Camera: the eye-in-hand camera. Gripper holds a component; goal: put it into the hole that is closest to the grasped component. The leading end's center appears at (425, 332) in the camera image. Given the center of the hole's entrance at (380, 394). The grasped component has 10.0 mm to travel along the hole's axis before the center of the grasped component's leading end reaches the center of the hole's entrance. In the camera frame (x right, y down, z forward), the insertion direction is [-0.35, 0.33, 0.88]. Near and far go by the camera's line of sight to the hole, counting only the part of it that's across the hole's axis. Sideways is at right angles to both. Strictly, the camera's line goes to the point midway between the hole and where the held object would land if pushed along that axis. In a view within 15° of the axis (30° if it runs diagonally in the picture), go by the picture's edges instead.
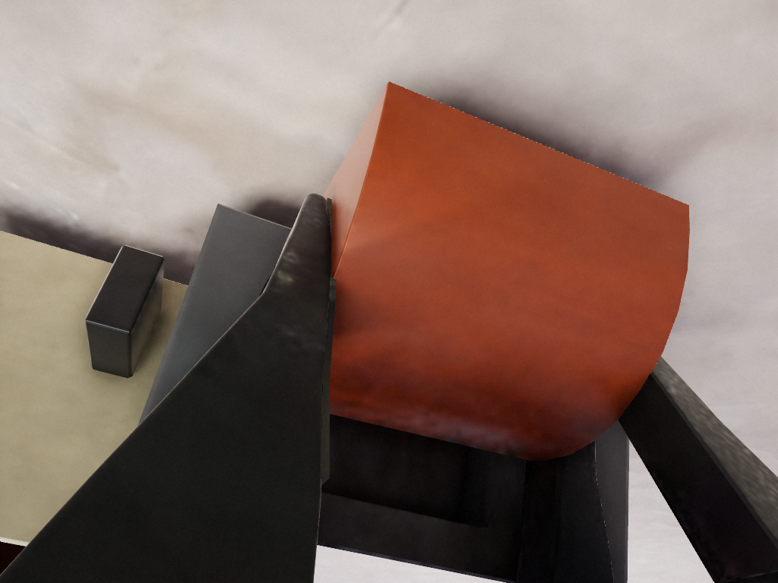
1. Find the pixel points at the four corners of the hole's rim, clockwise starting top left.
(275, 263), (508, 338), (488, 529), (214, 468)
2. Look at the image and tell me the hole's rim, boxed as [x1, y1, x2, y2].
[214, 263, 508, 529]
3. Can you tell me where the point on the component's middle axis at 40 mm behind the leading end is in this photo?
(543, 264)
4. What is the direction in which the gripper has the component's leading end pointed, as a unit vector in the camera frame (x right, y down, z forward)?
[-0.36, 0.30, 0.89]
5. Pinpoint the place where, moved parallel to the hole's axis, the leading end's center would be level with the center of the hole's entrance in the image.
(406, 345)
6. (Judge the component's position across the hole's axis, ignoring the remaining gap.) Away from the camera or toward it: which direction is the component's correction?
Toward the camera.
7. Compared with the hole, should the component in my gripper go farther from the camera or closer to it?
It should go closer to the camera.
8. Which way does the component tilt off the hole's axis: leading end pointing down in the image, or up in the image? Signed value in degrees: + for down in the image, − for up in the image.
-2
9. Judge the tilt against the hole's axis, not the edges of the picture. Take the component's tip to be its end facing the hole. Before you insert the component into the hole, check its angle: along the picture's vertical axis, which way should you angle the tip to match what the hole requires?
Down
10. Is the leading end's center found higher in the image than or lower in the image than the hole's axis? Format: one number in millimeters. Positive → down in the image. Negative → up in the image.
-6.2
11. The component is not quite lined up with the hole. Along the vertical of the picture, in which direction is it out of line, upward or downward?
Upward
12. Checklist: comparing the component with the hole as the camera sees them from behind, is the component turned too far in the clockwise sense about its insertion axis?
No
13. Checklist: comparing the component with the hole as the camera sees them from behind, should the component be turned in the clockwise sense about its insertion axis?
Yes
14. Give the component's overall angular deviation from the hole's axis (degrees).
2°
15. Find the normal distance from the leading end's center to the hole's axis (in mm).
12.6 mm
